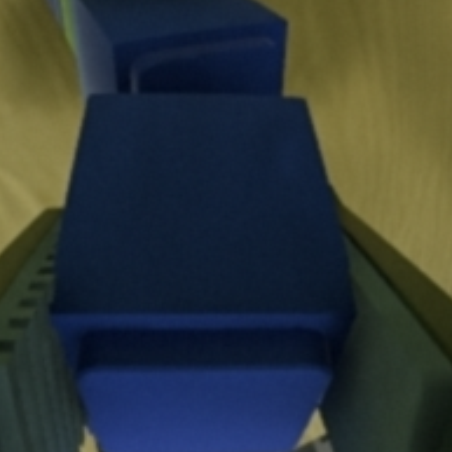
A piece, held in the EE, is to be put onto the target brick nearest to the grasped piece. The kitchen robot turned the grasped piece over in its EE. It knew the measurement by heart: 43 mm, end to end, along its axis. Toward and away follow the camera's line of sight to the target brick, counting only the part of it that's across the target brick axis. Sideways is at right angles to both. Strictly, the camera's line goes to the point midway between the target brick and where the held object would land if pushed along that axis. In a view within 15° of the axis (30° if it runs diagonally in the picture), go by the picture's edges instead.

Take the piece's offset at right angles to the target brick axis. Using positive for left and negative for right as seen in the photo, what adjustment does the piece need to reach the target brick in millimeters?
-8 mm
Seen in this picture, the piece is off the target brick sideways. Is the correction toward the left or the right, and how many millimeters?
Toward the right, 8 mm
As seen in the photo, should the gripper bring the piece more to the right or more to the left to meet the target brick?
It should bring it more to the right.
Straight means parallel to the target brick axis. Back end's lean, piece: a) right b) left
b
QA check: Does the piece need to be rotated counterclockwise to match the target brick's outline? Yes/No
Yes
